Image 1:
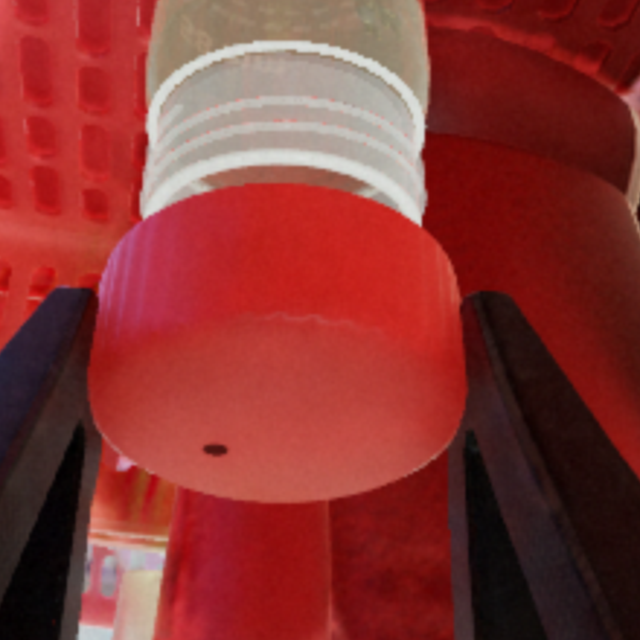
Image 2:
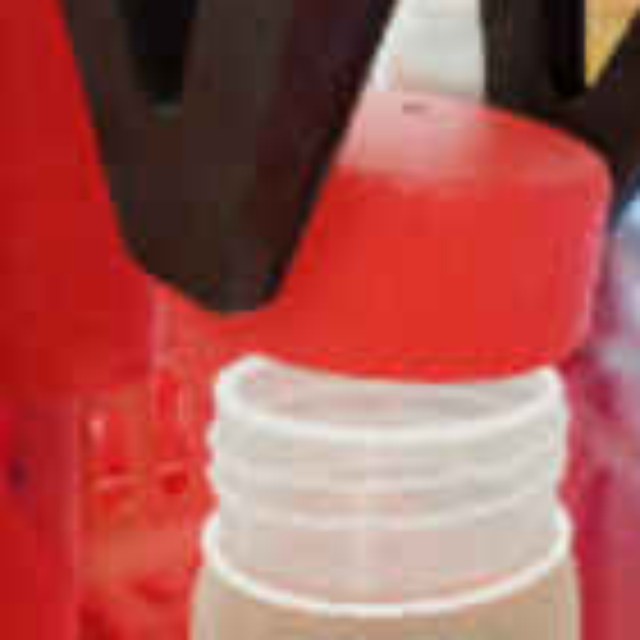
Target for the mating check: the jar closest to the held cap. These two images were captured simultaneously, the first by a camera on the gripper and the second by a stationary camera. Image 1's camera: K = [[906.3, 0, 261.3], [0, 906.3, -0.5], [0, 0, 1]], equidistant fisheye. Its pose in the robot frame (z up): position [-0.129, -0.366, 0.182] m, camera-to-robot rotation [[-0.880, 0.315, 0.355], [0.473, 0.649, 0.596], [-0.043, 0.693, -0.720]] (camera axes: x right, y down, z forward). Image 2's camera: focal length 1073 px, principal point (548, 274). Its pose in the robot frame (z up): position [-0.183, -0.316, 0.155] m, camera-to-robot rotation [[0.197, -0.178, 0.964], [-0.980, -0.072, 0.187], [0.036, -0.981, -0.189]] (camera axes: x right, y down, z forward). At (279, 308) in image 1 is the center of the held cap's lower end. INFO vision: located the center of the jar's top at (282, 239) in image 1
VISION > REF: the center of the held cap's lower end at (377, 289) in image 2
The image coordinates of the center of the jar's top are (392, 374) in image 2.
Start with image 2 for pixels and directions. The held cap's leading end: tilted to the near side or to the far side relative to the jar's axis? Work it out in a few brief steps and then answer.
If it were straight, the held cap would be seen about 78° from end-on
It's seen about 70° from end-on
Its back end leans 78 - 70 = 8° to the near side, so its leading end points to the far side
=> far side
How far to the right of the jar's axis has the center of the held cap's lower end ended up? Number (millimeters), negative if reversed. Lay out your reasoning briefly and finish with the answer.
Leading end at (377, 289), jar at (392, 374)
Gap along the axis ≈ 8.4 mm
Pushed straight on, it lands at (377, 369)
Its miss has a component of 15.2 px left
Scale that way ≈ 10.0 px/mm
Offset = 15.2 / 10.0 = 1.5 mm
=> -1.5
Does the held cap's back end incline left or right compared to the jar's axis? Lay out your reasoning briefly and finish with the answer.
Leading end at (377, 289)
10 mm back along its center line: (391, 194)
If it were straight, that would be at (378, 190)
The difference has a component of 12.7 px right
At about 10.32 px/mm, that's 12.7 / 10.32 = 1.2 mm
Its back end leans asin(1.2 / 10) = 7° that way, so its leading end points left
=> right
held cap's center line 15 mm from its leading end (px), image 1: (276, 413)
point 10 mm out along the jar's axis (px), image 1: (279, 311)
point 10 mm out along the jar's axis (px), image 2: (393, 277)
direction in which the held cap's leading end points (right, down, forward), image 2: [-0.18, 0.93, 0.31]
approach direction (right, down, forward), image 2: [-0.04, 0.98, 0.19]
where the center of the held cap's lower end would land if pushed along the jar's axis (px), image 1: (281, 248)
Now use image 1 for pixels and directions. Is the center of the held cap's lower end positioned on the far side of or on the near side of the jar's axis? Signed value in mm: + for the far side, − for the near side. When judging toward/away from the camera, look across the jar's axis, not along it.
2.3
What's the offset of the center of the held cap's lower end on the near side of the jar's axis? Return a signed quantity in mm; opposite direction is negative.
-2.3
